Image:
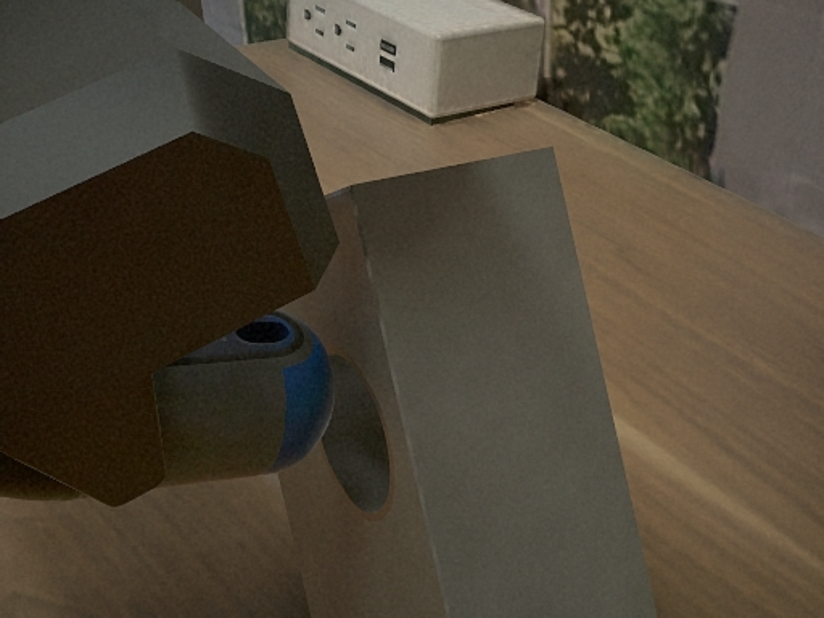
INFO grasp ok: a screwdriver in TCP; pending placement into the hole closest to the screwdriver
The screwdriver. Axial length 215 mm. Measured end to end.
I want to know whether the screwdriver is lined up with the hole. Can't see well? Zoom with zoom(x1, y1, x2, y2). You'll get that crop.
zoom(50, 70, 530, 550)
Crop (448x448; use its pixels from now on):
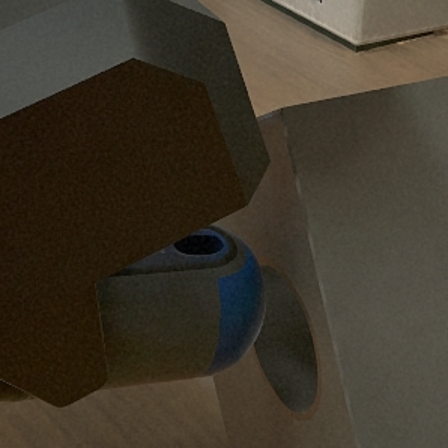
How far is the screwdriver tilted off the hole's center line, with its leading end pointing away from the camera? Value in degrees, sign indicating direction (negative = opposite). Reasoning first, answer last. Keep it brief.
If it were straight, the screwdriver would be seen about 68° from end-on
It's seen about 63° from end-on
Its tail end leans 68 - 63 = 5° closer to the camera, so its leading end points farther from the camera
Answer: +5
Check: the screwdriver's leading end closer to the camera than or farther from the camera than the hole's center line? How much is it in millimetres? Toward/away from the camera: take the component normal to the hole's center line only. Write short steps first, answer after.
Leading end at (254,293), hole at (280,339)
Gap along the axis ≈ 5.3 mm
Pushed straight in, it lands at (275,287)
Its miss has a component of 9.0 px closer to the camera
Scale that way ≈ 1.71 px/mm
Offset = 9.0 / 1.71 = 5.3 mm
Answer: 5.3 mm closer
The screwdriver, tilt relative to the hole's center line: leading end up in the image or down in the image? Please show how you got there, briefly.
Leading end at (254,293)
20 mm back along its center line: (169,301)
If it were straight, that would be at (169,316)
The difference has a component of 14.2 px up in the image
At about 4.68 px/mm, that's 14.2 / 4.68 = 3.0 mm
Its tail end leans asin(3.0 / 20) = 9° that way, so its leading end points down in the image
Answer: Down
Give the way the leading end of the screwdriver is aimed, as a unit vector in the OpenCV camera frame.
[0.85, -0.05, 0.52]
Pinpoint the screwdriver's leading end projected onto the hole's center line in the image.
(259,345)
